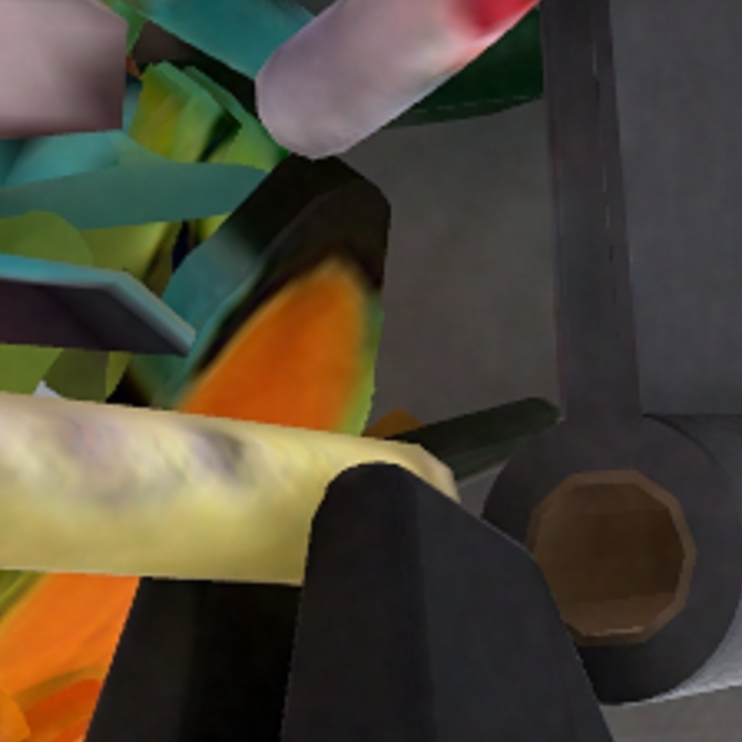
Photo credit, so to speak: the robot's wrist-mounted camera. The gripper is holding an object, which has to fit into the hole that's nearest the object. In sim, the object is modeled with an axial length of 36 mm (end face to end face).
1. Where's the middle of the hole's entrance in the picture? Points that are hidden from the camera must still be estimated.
(607, 558)
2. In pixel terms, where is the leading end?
(425, 520)
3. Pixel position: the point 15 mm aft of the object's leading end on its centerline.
(202, 500)
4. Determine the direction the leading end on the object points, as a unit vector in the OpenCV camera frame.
[0.60, 0.03, 0.80]
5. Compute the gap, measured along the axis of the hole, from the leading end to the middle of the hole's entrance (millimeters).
13
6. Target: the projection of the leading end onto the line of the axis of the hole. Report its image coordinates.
(484, 569)
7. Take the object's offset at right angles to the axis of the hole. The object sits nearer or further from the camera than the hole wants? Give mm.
Further, 3 mm.
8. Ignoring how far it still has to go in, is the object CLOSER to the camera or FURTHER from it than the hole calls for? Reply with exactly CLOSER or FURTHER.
FURTHER
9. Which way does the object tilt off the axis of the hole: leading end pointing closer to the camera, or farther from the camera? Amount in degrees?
7.5° closer
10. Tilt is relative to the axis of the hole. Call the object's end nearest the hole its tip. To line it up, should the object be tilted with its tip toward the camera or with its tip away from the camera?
Tilt it 7.5° with its tip away from the camera.
